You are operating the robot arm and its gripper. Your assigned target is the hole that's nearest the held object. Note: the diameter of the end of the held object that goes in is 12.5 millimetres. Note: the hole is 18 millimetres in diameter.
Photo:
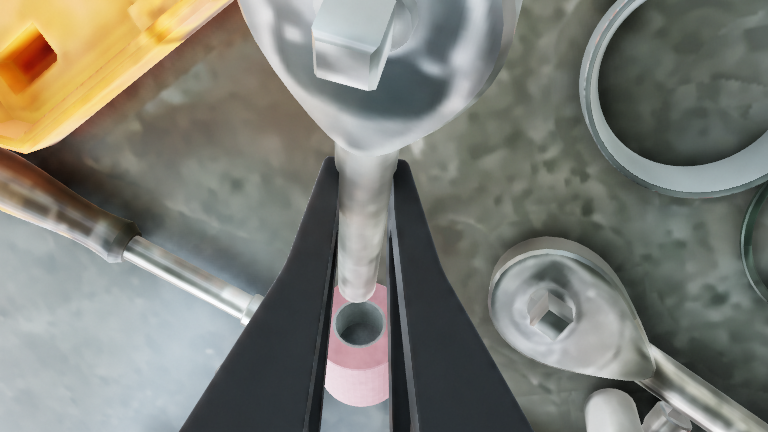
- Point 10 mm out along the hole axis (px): [358, 310]

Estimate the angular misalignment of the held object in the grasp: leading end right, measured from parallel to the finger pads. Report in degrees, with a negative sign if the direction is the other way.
0
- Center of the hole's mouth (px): [359, 323]
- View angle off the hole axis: 26°
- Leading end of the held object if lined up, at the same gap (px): [356, 285]
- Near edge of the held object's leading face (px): [358, 304]
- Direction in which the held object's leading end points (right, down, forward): [-0.07, 0.43, 0.90]
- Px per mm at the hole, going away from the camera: 2.4

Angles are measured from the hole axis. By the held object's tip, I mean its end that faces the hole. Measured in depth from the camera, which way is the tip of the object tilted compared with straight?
Away from the camera

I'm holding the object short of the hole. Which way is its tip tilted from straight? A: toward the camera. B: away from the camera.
B
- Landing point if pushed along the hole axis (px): [359, 323]
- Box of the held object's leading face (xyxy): [338, 268, 375, 304]

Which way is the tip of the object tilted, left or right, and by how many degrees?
Left, 3 degrees

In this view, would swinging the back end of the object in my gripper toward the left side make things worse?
No
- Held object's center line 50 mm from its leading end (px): [361, 224]

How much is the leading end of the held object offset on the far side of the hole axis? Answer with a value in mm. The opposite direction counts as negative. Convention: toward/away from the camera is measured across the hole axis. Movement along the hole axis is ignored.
-0.3
